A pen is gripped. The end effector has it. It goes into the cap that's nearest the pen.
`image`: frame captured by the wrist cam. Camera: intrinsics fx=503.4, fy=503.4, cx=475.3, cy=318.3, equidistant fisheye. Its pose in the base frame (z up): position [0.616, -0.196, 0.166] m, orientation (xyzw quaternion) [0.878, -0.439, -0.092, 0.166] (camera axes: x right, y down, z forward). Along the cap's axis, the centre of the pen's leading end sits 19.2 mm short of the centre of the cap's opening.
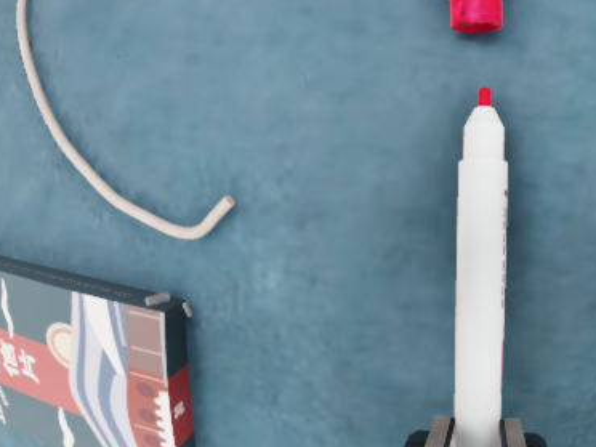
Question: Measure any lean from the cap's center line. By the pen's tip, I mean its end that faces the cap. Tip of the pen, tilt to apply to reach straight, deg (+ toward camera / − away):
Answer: 16°
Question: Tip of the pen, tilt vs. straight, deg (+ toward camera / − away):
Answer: -16°
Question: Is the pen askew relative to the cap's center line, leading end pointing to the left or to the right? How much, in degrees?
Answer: Right, 3°
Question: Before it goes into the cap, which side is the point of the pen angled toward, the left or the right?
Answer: It's angled toward the right.
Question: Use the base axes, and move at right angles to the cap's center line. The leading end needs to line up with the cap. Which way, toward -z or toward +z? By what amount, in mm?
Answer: Can't tell exactly from this view: somewhere between 7.0 mm -z and 5.0 mm +z. A closer look or another angle would help.
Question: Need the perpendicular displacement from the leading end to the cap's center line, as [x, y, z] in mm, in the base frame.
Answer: [-1.0, 1.2, -0.2]
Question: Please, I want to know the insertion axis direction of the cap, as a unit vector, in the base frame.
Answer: [0.78, 0.63, 0.00]
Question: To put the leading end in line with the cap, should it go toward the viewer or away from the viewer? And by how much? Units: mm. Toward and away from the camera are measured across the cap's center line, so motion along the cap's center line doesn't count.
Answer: Can't tell exactly from this view: probably between 9.0 mm toward and 3.0 mm away. I'd look again from closer, or from another side.
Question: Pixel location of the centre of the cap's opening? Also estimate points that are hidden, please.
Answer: [477, 28]
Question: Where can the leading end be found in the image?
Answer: [484, 87]
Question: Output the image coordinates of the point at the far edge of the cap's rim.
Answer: [477, 31]
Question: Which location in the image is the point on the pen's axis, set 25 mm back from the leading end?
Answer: [483, 165]
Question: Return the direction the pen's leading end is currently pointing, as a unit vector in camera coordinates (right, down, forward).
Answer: [0.02, -0.99, -0.11]
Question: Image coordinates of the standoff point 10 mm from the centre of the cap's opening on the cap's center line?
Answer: [478, 58]
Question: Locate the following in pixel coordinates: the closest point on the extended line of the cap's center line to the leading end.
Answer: [479, 87]
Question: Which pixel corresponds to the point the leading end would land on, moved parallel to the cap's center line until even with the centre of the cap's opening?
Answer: [482, 27]
